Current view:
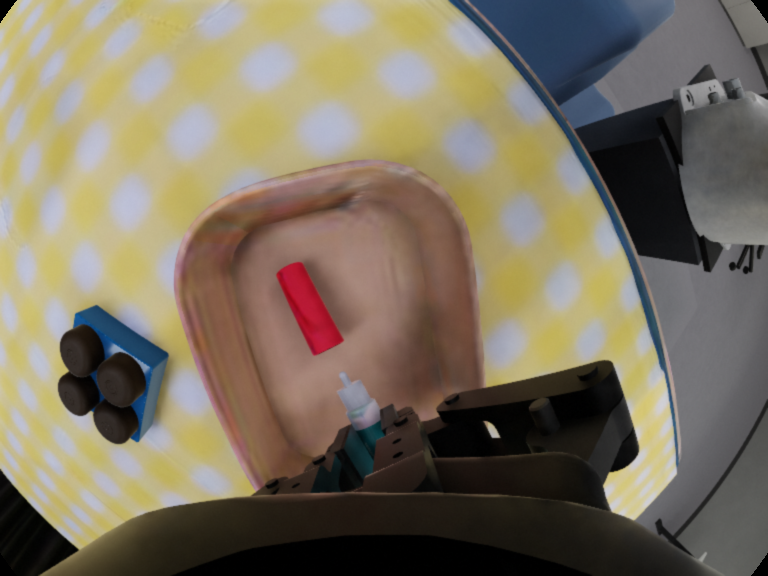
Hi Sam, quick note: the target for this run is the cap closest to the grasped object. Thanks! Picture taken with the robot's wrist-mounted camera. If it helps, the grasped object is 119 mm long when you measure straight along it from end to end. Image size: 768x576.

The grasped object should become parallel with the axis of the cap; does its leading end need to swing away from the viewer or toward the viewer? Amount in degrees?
1 degree toward

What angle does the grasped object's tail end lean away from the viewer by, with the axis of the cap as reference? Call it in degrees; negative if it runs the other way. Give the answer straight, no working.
-1
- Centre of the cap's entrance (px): [329, 348]
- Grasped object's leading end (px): [341, 371]
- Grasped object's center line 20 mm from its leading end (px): [361, 409]
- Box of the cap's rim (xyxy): [316, 341, 342, 355]
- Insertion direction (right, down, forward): [-0.47, -0.87, 0.11]
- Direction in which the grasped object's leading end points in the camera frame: [-0.47, -0.87, 0.13]

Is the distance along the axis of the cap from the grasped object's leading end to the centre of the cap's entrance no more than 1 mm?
No
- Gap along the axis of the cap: 12 mm
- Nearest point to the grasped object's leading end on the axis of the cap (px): [341, 371]
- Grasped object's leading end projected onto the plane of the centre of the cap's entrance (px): [328, 348]
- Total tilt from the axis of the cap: 1 degree
